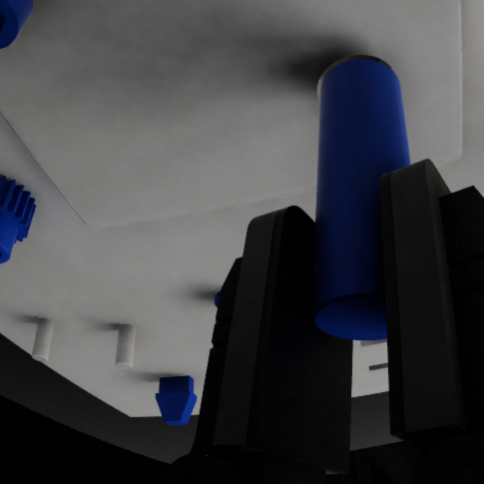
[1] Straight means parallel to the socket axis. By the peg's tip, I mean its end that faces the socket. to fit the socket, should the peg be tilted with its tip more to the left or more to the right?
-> left
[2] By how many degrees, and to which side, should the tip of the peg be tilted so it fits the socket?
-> 7.3° to the left
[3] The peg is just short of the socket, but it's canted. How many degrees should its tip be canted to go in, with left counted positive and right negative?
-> +7.3°
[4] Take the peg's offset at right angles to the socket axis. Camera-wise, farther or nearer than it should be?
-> Nearer
